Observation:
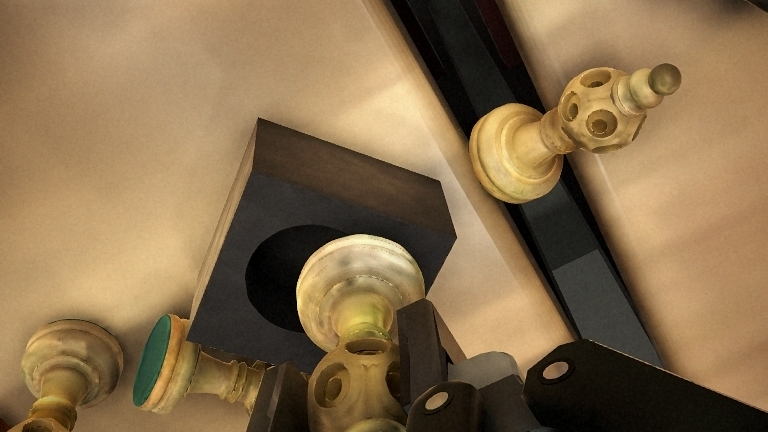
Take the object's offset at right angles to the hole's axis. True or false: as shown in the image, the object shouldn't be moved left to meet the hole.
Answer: False

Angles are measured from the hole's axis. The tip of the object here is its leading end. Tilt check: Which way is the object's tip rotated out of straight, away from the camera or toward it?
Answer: The tip is rotated 5° away from the camera.

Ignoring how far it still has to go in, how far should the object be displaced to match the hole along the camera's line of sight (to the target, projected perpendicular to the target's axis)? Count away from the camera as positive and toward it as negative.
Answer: +5 mm

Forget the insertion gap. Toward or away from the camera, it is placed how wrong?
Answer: Too much toward the camera

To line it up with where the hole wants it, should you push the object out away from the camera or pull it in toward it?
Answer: Push out
